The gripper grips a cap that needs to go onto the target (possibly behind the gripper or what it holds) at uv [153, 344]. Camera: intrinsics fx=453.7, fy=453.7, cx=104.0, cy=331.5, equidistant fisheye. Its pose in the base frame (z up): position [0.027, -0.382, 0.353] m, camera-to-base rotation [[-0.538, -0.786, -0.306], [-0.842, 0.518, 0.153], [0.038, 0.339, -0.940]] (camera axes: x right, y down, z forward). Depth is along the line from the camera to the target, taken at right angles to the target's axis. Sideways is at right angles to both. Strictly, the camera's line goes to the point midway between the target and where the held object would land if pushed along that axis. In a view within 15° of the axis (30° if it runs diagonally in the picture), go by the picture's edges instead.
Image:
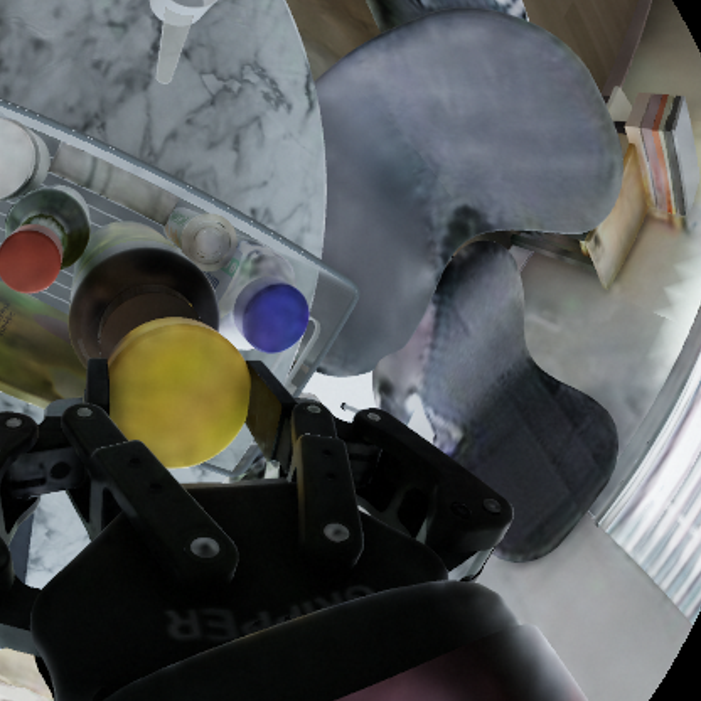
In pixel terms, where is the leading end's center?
[171, 388]
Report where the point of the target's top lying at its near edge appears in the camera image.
[134, 295]
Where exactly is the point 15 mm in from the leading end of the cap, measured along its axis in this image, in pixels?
[179, 402]
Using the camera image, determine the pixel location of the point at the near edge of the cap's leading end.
[146, 322]
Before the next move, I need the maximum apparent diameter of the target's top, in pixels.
107 px
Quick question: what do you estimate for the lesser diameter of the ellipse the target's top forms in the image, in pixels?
98 px
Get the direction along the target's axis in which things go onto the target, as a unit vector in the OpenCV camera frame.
[-0.04, -0.34, 0.94]
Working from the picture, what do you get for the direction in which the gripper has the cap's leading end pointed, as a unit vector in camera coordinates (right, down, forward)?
[-0.04, -0.20, 0.98]
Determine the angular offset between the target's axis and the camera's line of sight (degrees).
23°
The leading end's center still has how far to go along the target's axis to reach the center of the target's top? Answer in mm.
38.0 mm
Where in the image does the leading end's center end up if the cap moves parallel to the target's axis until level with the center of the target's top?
[157, 350]
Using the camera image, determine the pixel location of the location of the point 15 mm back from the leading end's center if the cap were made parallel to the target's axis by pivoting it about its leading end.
[179, 407]
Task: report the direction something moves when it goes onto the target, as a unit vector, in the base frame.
[0.00, 0.00, -1.00]
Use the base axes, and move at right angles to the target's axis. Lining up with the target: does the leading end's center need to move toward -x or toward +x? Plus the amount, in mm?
+x, 3.5 mm
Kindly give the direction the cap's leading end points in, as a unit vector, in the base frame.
[-0.12, 0.07, -0.99]
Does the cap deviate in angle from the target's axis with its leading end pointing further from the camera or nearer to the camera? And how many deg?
Further, 7°
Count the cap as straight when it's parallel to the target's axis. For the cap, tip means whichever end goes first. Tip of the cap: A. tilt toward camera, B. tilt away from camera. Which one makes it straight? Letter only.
A
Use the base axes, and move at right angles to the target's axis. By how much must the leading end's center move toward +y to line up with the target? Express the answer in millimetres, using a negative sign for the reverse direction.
0.0
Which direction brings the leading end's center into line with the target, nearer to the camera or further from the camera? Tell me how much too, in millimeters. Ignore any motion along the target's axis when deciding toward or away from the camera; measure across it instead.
Nearer, 3.5 mm
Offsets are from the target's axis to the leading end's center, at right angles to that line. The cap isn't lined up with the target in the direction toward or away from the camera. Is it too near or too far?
Too far
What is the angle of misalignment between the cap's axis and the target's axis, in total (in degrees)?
8°
